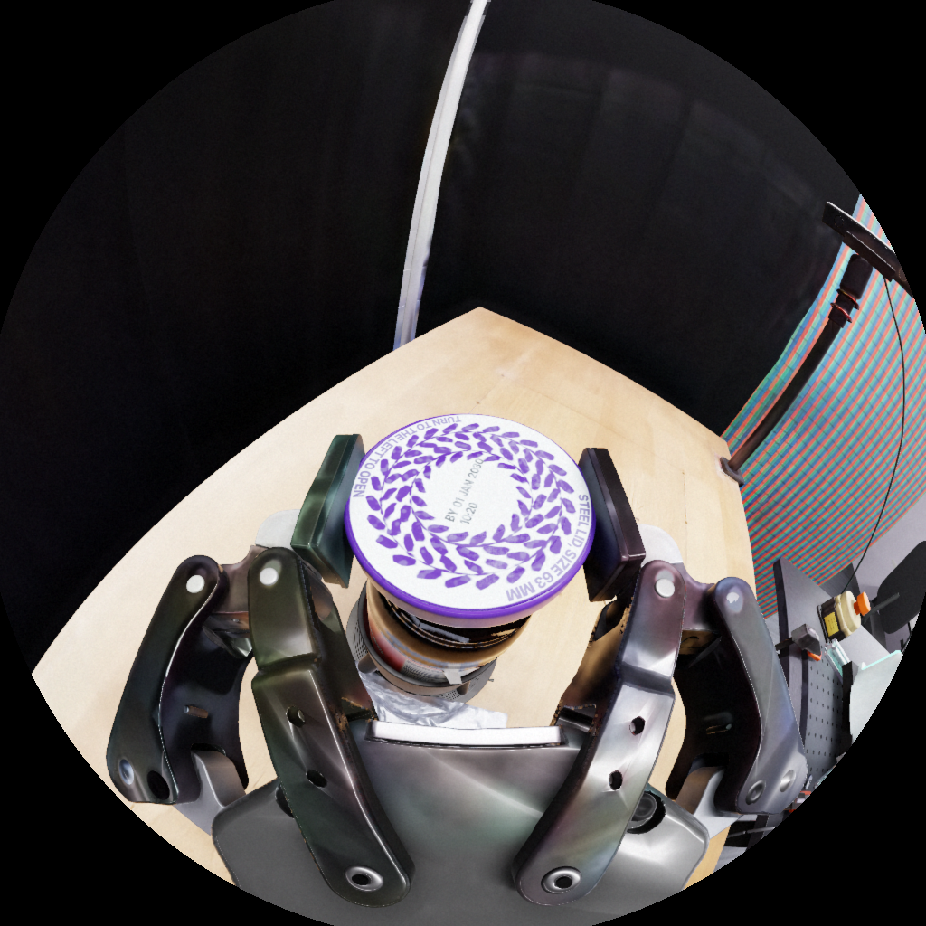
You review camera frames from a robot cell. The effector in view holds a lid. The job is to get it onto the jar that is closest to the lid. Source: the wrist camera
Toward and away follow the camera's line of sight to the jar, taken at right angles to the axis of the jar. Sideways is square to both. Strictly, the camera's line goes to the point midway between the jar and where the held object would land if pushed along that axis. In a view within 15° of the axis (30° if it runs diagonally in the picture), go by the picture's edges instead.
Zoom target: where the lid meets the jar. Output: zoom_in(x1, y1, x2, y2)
zoom_in(260, 330, 690, 760)
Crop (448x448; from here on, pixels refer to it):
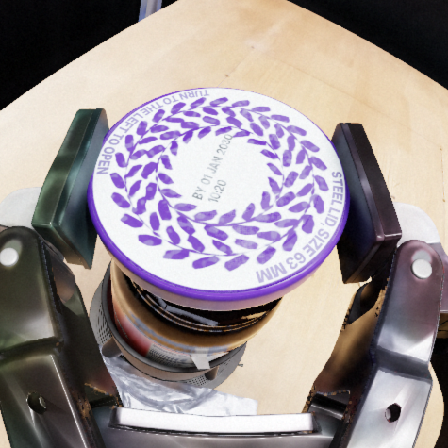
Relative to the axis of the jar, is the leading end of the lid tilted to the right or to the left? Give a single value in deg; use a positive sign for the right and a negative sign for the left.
10.7
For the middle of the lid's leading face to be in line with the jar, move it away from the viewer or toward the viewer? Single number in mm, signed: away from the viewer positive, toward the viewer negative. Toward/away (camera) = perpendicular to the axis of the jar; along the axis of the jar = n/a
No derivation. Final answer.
3
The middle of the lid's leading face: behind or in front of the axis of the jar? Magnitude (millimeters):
in front, 3 mm
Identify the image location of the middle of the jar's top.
(218, 232)
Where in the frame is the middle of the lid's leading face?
(218, 190)
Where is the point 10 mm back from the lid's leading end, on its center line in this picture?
(220, 166)
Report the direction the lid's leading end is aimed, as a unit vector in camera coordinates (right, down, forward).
[-0.03, 0.71, 0.71]
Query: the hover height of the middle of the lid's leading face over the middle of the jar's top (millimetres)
24 mm
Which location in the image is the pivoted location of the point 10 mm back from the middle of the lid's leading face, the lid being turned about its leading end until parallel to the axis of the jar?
(228, 168)
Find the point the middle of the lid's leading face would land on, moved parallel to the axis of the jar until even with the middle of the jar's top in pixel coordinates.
(200, 231)
